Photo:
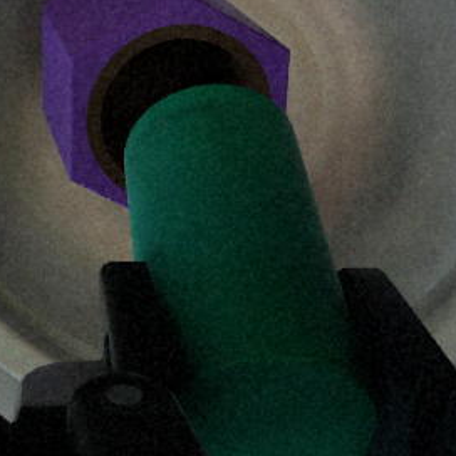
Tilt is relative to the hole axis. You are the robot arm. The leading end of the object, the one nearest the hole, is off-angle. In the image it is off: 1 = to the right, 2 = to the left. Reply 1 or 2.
1
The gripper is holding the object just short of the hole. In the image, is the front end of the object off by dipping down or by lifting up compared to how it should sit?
up
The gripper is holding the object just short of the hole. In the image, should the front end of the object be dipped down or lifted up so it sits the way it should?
down
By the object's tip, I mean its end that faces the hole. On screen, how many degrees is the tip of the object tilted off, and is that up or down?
18°, up
